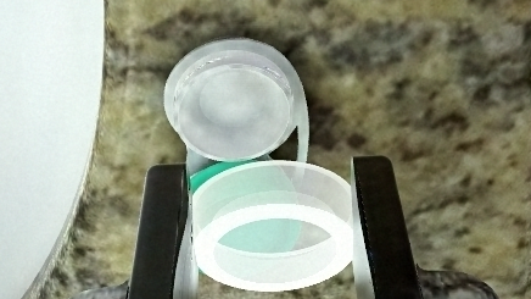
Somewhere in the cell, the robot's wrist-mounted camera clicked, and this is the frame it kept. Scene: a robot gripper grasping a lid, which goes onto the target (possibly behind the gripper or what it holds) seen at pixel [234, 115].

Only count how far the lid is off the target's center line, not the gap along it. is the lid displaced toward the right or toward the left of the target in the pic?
toward the right

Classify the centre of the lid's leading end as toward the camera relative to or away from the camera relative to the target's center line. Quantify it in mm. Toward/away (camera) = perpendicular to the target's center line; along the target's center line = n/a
4.0 mm toward

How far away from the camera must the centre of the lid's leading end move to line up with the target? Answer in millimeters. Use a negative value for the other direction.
+4.0
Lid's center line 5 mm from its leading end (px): (274, 234)
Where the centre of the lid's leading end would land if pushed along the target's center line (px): (258, 98)
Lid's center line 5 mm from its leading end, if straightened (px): (275, 229)
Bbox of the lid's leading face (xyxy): [187, 159, 358, 255]
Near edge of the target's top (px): (228, 64)
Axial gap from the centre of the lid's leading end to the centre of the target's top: 36.9 mm
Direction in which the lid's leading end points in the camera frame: [-0.06, -0.75, 0.66]
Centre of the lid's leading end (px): (273, 211)

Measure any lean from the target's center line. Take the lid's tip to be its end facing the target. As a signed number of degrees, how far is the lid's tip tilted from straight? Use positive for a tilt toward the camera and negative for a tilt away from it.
+14°

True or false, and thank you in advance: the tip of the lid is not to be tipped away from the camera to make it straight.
False
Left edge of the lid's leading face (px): (188, 216)
